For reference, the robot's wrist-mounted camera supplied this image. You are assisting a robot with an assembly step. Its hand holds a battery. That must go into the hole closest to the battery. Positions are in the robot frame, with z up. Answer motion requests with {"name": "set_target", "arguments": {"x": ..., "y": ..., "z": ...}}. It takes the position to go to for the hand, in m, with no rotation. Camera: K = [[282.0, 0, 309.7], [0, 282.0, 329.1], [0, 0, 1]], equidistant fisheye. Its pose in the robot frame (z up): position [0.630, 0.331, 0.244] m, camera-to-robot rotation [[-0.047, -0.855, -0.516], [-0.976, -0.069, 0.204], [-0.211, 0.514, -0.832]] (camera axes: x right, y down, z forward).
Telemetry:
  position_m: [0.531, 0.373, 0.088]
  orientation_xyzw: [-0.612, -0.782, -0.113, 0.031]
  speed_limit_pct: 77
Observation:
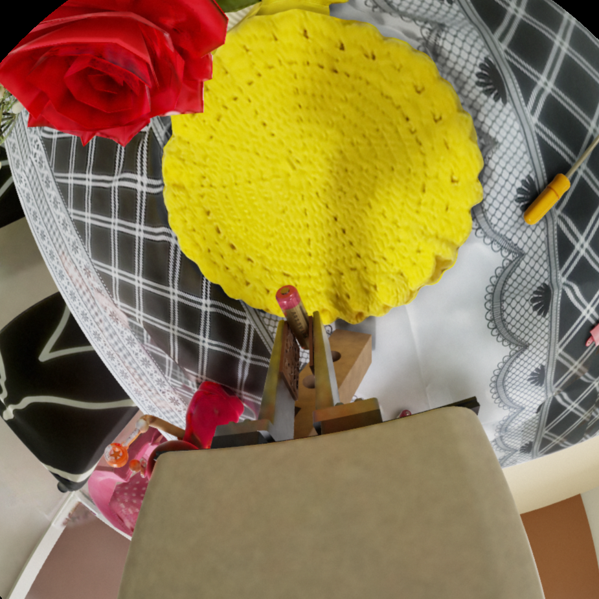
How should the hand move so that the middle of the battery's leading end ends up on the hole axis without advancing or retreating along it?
{"name": "set_target", "arguments": {"x": 0.531, "y": 0.375, "z": 0.088}}
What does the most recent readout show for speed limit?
77%
